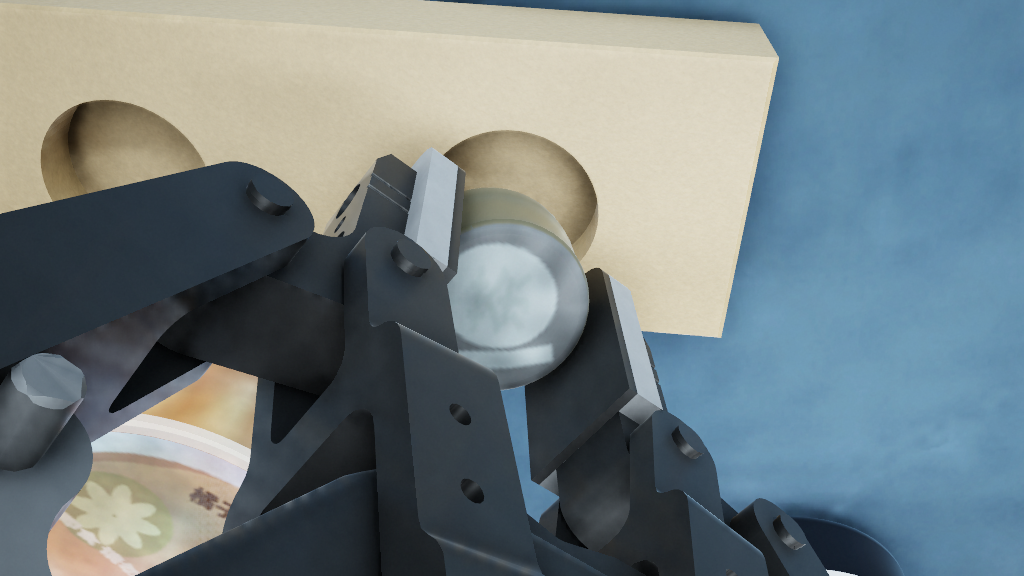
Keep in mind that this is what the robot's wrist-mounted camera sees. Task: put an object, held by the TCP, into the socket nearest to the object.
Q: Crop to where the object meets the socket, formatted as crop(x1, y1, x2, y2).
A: crop(300, 20, 640, 360)
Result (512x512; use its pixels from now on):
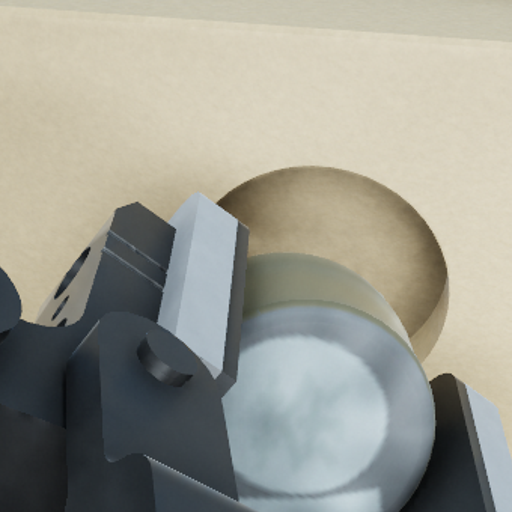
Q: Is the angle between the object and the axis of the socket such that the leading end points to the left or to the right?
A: left
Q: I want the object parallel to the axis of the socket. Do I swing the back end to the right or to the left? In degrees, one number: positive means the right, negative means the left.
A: -12
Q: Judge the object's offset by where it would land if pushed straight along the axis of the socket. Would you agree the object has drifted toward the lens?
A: No
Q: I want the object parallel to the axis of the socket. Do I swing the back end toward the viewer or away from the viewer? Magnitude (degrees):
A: 12° away
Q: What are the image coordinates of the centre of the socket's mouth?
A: (315, 292)
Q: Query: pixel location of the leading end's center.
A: (280, 379)
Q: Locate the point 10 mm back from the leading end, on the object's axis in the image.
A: (292, 410)
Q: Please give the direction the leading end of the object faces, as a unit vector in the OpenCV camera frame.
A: [-0.16, -0.36, 0.92]
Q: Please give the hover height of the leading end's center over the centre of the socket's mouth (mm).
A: 21.7
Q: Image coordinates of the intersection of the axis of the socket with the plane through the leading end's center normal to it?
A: (299, 376)
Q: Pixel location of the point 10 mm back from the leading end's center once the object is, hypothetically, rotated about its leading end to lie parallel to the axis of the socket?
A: (270, 425)
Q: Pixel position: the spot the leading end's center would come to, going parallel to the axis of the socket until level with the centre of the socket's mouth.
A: (297, 295)
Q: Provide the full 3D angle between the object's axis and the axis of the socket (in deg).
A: 17
